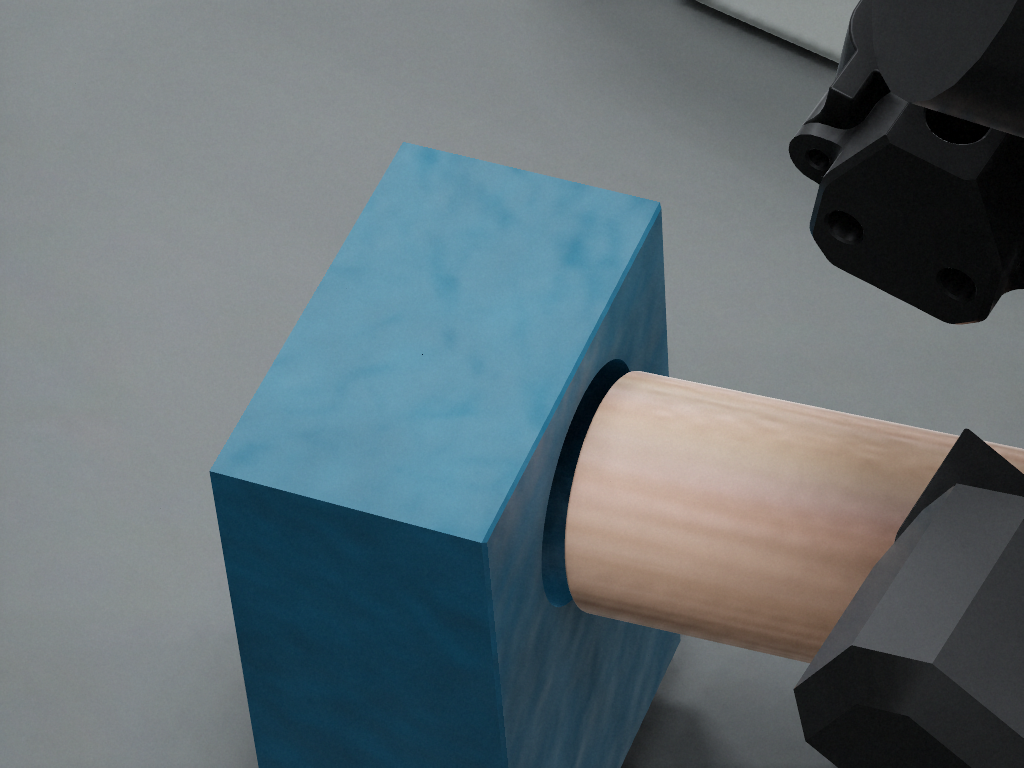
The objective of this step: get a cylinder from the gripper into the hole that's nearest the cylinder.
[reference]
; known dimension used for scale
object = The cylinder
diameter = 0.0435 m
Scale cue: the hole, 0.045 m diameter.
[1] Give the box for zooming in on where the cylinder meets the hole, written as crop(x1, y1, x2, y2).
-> crop(440, 308, 900, 768)
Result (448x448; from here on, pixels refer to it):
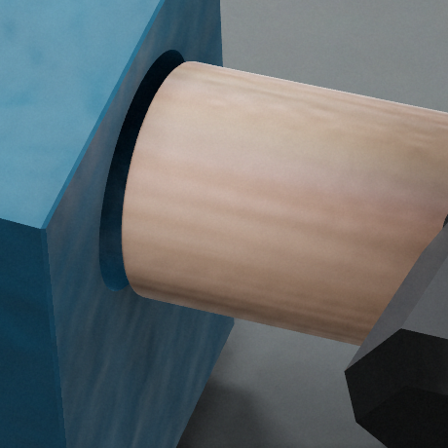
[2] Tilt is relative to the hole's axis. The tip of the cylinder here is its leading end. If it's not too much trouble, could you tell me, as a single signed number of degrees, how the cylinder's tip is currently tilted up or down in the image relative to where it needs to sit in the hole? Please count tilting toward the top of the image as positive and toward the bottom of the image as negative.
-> -2°
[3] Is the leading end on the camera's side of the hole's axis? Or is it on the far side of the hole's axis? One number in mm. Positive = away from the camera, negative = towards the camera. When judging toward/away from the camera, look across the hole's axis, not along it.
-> 0.0
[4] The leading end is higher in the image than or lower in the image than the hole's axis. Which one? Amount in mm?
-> Lower, 0.4 mm
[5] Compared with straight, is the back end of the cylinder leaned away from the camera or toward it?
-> Toward the camera
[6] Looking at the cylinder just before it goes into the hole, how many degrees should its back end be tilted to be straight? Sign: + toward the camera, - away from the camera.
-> -4°
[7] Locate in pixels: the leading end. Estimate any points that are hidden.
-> (167, 178)
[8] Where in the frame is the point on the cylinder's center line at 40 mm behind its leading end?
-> (376, 223)
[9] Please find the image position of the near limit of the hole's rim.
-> (111, 161)
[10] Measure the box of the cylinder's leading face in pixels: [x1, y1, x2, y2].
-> [120, 60, 213, 296]
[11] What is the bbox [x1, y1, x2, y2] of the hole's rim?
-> [99, 49, 188, 291]
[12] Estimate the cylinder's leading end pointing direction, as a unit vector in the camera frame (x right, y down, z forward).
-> [-0.91, -0.19, 0.36]
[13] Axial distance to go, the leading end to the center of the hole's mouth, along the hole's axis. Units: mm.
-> 4.6 mm
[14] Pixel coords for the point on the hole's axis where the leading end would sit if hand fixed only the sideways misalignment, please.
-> (168, 176)
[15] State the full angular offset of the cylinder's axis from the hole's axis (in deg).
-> 5°
